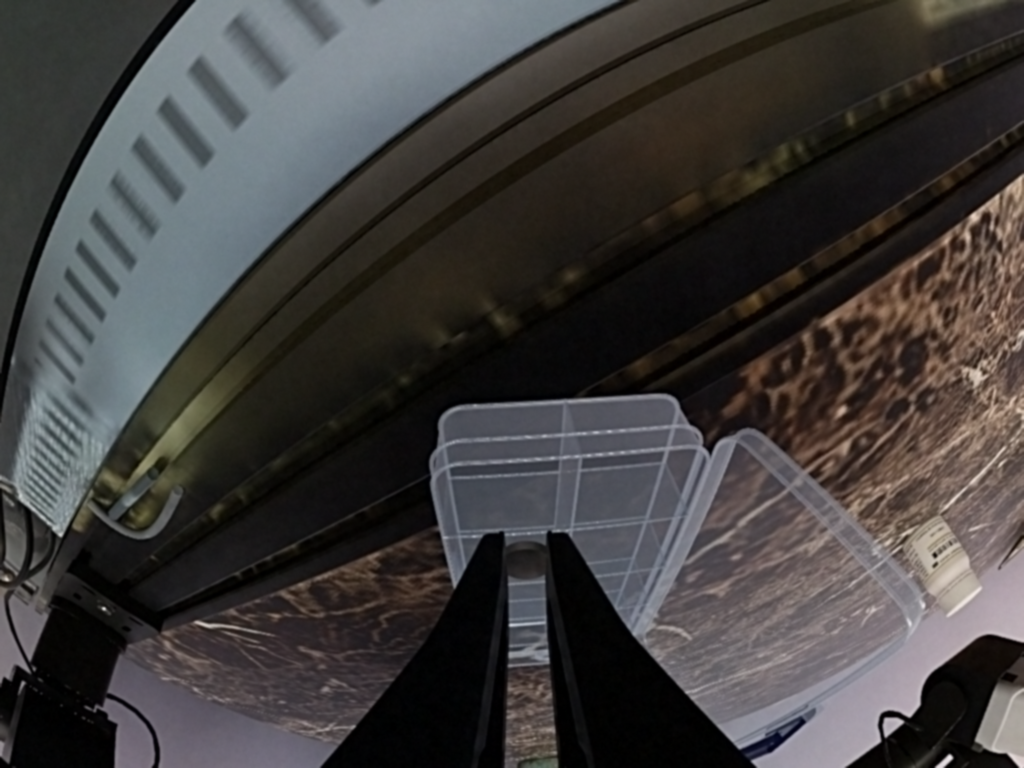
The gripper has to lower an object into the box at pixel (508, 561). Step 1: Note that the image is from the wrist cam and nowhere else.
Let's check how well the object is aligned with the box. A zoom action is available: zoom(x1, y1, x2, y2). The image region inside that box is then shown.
zoom(360, 380, 700, 720)
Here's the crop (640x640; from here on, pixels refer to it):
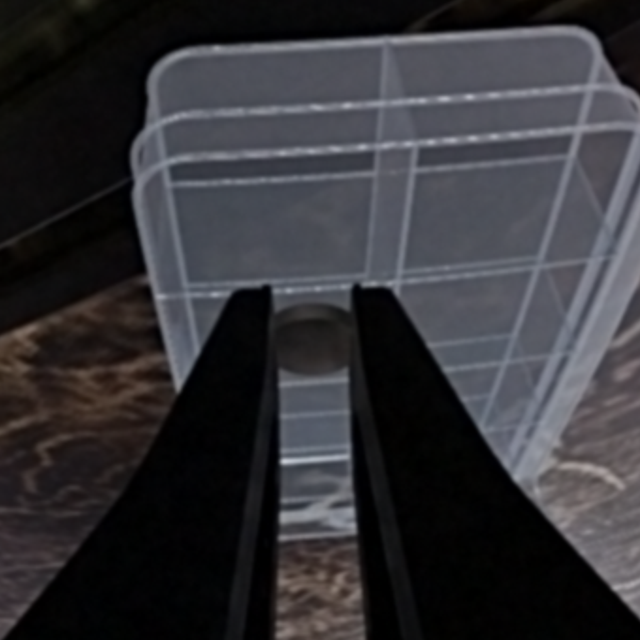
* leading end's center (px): (312, 324)
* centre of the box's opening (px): (279, 342)
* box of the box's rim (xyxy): [160, 284, 394, 388]
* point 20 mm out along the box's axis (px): (289, 471)
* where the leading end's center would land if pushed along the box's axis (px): (309, 291)
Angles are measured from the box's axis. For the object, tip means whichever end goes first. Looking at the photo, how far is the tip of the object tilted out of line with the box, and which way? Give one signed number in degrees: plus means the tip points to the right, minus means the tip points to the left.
4°
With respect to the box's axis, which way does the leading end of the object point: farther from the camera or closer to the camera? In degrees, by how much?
5 degrees farther
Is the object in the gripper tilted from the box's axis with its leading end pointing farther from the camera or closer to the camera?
farther
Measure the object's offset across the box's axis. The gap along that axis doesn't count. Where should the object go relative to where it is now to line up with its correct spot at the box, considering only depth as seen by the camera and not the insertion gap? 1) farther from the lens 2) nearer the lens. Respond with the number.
1
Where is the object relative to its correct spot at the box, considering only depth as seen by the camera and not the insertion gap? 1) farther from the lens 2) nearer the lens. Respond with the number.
2
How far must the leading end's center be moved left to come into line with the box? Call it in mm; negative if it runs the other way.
4.5
